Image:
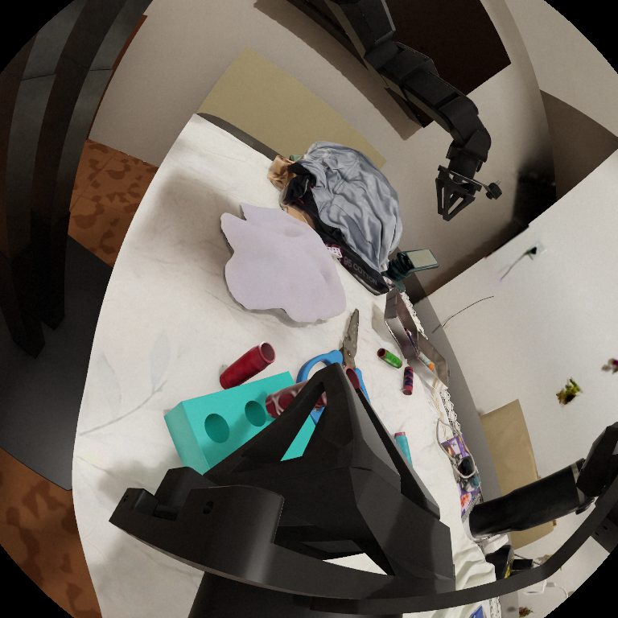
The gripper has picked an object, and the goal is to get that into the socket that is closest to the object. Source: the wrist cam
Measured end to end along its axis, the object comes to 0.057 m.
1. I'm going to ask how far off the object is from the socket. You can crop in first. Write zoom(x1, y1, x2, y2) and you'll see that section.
zoom(220, 360, 320, 460)
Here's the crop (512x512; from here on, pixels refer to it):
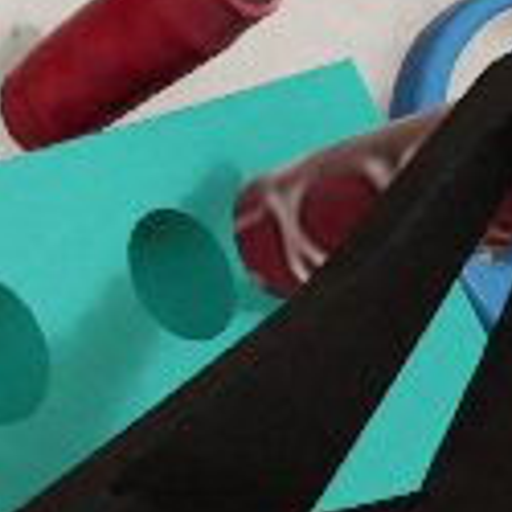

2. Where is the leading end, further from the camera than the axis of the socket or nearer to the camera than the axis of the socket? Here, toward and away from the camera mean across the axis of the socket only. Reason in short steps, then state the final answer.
Leading end at (273, 238), socket at (182, 274)
Gap along the axis ≈ 10.3 mm
Pushed straight in, it lands at (225, 260)
Its miss has a component of 44.1 px further from the camera
Scale that way ≈ 6.49 px/mm
Offset = 44.1 / 6.49 = 6.8 mm
Answer: further

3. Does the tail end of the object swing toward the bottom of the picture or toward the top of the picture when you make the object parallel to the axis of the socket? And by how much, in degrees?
up, 6°

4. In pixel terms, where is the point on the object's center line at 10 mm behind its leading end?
(331, 221)

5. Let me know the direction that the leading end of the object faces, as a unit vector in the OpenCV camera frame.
[-0.74, 0.43, 0.52]

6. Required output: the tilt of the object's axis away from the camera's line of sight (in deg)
43°

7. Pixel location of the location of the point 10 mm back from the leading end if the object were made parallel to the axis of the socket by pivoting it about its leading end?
(324, 214)

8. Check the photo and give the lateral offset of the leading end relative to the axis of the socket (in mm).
6.8 mm
